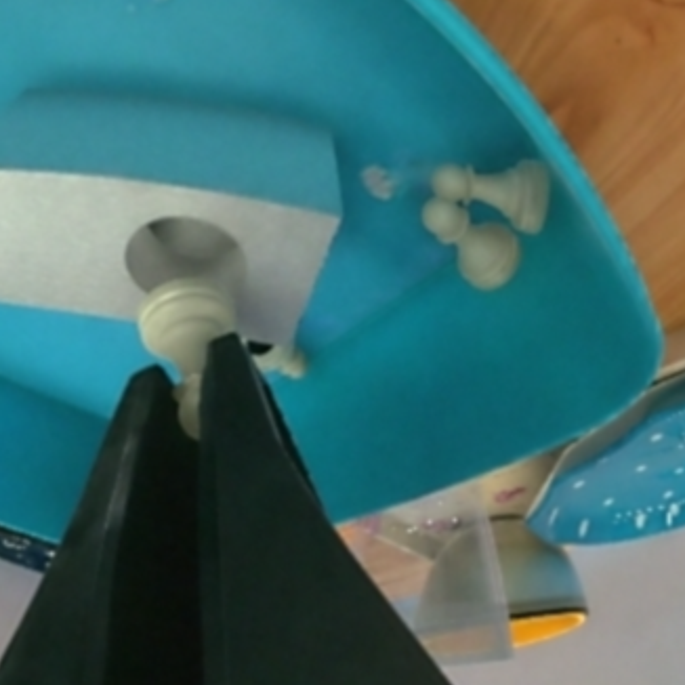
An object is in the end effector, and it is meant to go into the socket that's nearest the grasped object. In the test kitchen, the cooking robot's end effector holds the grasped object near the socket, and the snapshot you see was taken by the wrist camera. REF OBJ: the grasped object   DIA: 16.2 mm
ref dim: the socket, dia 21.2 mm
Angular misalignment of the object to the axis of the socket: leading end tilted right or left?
Left
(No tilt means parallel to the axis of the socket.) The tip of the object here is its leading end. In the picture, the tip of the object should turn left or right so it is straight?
right
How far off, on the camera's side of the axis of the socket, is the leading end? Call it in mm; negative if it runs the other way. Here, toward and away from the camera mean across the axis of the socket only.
-5.0
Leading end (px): (185, 311)
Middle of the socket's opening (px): (185, 266)
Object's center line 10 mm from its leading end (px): (195, 357)
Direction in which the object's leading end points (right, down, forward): [-0.22, -0.84, 0.50]
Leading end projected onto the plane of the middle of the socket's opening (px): (190, 288)
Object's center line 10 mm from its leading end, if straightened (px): (175, 357)
